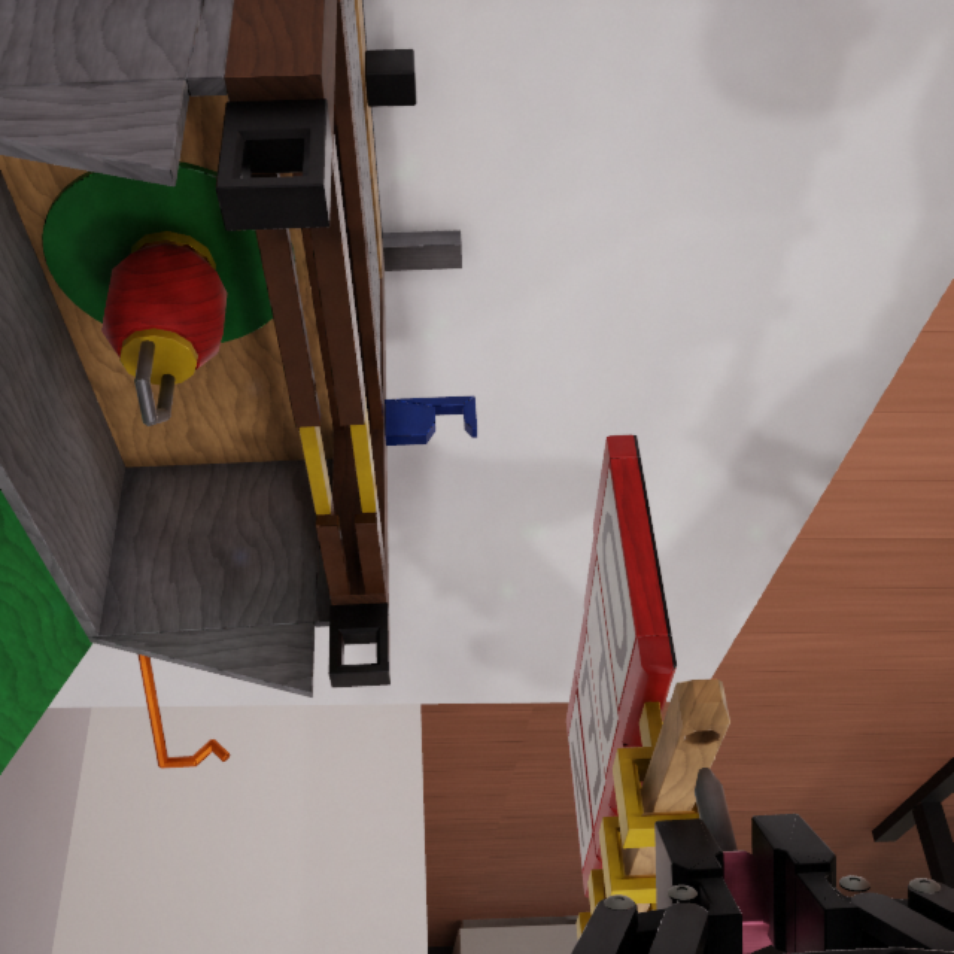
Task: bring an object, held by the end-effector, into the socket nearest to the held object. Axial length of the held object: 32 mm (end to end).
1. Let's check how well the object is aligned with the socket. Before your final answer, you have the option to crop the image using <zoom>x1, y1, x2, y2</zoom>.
<zoom>580, 700, 820, 940</zoom>
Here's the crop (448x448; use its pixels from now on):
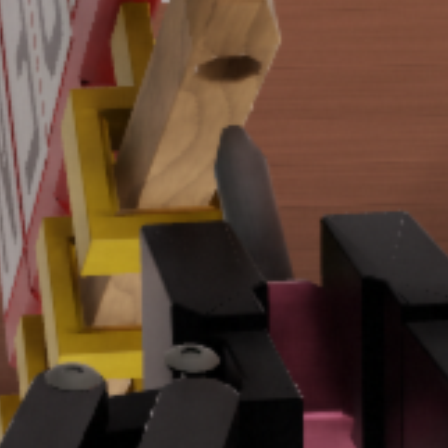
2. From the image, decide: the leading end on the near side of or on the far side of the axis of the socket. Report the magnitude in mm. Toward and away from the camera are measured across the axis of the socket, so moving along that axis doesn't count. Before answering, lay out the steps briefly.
Leading end at (231, 128), socket at (227, 69)
Gap along the axis ≈ 6.6 mm
Pushed straight in, it lands at (220, 66)
Its miss has a component of 4.0 px to the near side
Scale that way ≈ 3.72 px/mm
Offset = 4.0 / 3.72 = 1.1 mm
So: Near side, 1.1 mm
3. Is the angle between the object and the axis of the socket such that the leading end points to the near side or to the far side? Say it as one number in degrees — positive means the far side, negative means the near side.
+9
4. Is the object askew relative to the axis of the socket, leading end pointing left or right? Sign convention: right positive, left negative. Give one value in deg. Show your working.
Leading end at (231, 128)
20 mm back along its center line: (274, 319)
If it were straight, that would be at (268, 331)
The difference has a component of 7.7 px right
At about 10.75 px/mm, that's 7.7 / 10.75 = 0.7 mm
Its rear end leans asin(0.7 / 20) = 2° that way, so its leading end points left
So: -2
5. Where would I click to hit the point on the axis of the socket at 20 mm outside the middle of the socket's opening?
(263, 264)
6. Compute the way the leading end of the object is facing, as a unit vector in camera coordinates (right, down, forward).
[-0.06, -0.71, 0.70]
